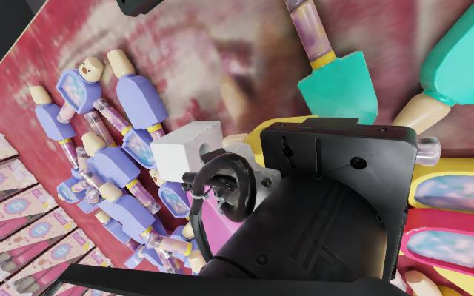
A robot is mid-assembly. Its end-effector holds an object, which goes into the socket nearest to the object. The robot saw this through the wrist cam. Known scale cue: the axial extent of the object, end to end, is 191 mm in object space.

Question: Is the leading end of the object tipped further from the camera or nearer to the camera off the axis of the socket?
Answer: further
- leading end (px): (226, 144)
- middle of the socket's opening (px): (205, 153)
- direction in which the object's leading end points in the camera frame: [-0.83, -0.04, 0.56]
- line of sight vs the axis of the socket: 58°
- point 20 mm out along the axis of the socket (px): (219, 154)
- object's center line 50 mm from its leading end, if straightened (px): (263, 145)
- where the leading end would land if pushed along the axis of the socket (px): (212, 143)
